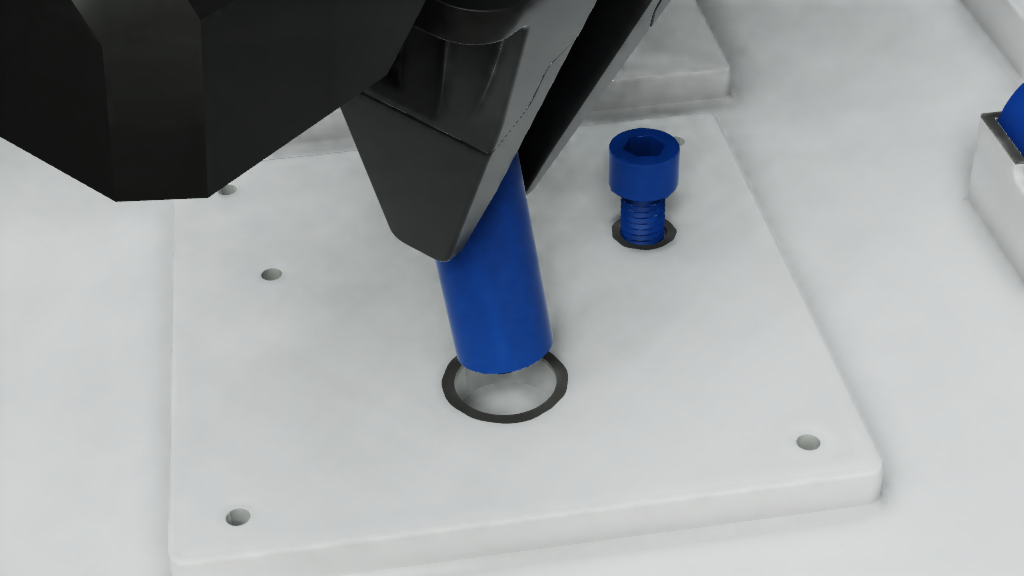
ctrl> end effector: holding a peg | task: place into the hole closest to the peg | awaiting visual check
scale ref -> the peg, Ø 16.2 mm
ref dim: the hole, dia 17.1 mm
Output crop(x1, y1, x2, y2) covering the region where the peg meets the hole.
crop(330, 130, 660, 460)
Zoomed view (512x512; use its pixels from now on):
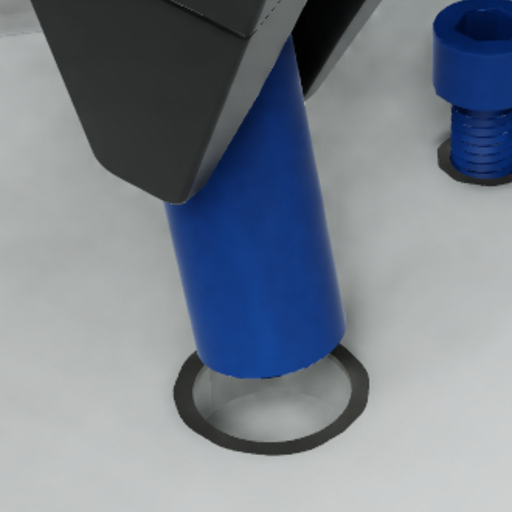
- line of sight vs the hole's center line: 49 degrees
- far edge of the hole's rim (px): (270, 338)
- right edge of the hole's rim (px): (352, 385)
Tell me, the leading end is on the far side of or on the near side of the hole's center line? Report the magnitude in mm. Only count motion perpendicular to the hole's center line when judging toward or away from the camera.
0.0 mm
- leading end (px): (271, 338)
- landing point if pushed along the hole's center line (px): (274, 389)
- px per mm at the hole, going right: 9.3
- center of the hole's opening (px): (272, 389)
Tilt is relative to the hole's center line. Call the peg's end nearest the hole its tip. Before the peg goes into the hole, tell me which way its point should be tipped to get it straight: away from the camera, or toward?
Away
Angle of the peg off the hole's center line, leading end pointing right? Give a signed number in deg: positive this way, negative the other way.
8
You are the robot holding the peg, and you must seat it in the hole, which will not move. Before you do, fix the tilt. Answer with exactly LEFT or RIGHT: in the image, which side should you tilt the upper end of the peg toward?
RIGHT
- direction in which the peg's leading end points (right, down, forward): [0.17, 0.84, 0.51]
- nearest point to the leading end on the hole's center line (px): (269, 337)
